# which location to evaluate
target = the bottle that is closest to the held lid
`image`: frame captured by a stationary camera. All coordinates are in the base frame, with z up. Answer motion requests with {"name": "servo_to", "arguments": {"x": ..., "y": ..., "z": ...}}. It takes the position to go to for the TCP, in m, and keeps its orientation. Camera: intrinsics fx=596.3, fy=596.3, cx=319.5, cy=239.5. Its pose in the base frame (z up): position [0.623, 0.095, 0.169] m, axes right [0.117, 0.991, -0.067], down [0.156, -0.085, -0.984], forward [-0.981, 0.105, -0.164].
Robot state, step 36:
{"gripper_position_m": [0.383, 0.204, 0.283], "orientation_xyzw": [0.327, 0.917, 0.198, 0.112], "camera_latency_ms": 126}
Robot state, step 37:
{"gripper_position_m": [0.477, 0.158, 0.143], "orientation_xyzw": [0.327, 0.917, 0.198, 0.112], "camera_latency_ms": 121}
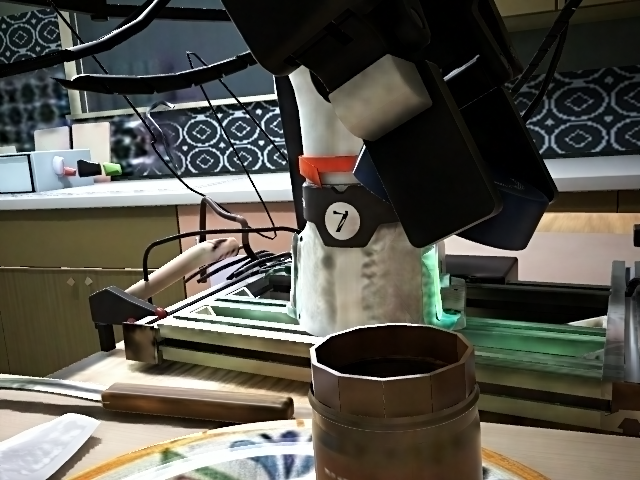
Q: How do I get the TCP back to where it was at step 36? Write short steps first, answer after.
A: Now at [0.477, 0.158, 0.143]
Move by [-0.094, 0.046, 0.140]
x: 0.477 - 0.094 = 0.383
y: 0.158 + 0.046 = 0.204
z: 0.143 + 0.140 = 0.283
Final answer: {"name": "servo_to", "arguments": {"x": 0.383, "y": 0.204, "z": 0.283}}
